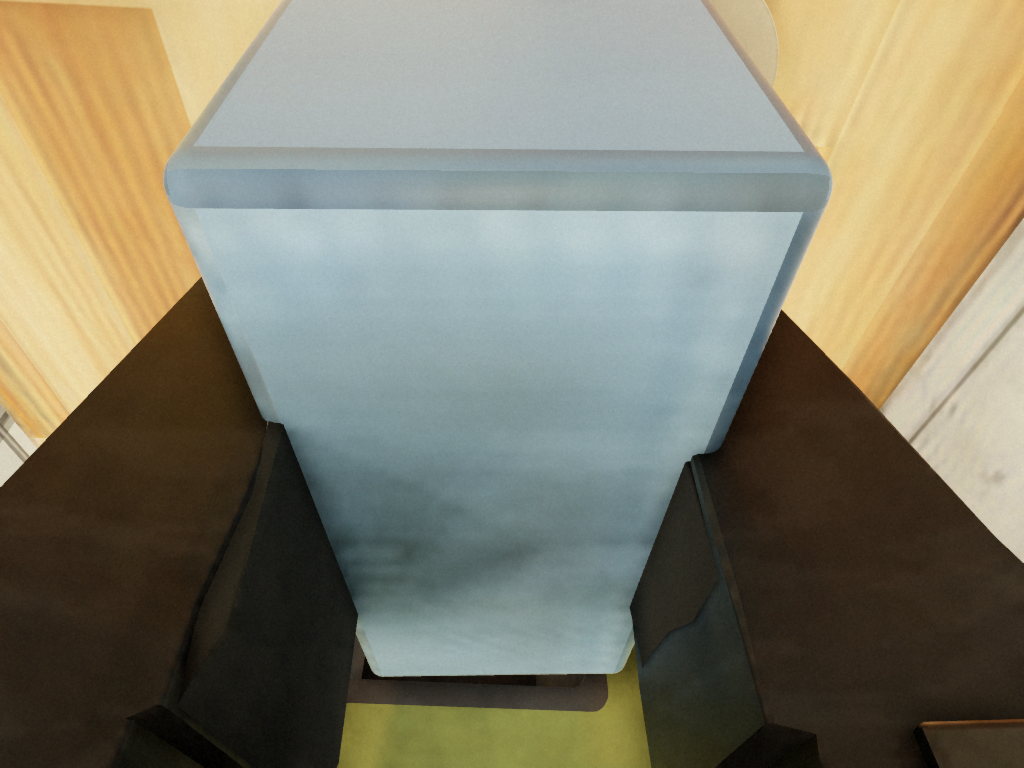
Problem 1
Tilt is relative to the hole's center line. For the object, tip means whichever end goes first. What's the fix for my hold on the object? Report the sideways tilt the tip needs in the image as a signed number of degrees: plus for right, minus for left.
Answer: -6°
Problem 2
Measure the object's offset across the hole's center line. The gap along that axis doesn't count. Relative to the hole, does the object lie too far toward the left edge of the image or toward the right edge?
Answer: It lies too far toward the right edge.
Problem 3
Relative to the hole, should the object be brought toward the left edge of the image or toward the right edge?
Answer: It should be brought toward the left edge.
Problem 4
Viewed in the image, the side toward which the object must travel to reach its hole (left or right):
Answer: Left
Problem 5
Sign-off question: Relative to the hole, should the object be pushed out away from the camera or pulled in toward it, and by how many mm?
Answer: Out away from the camera, 1.7 mm
